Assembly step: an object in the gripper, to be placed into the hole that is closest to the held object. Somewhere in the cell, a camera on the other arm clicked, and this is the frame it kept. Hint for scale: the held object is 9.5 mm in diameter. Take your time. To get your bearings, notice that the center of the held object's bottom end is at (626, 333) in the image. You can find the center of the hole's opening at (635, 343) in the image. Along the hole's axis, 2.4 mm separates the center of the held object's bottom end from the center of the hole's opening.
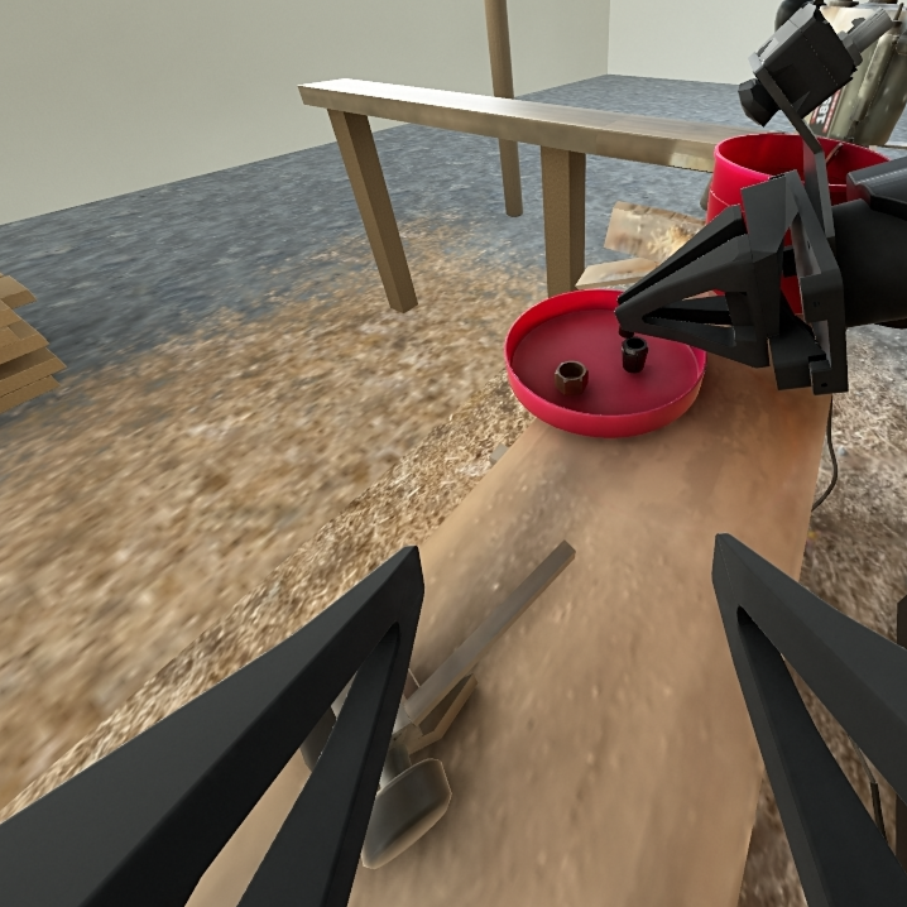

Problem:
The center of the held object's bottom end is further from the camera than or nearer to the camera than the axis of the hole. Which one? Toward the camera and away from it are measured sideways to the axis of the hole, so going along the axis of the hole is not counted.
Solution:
Further

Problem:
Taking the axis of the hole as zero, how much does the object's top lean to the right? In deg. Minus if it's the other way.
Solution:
8

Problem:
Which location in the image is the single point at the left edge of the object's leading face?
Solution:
(618, 331)

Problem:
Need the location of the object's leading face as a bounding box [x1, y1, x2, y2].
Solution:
[618, 327, 634, 338]

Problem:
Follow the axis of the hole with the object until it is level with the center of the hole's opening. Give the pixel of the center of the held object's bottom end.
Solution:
(625, 336)

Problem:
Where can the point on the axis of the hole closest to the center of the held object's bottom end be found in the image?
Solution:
(635, 340)

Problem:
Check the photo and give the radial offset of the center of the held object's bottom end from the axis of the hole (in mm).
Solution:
8
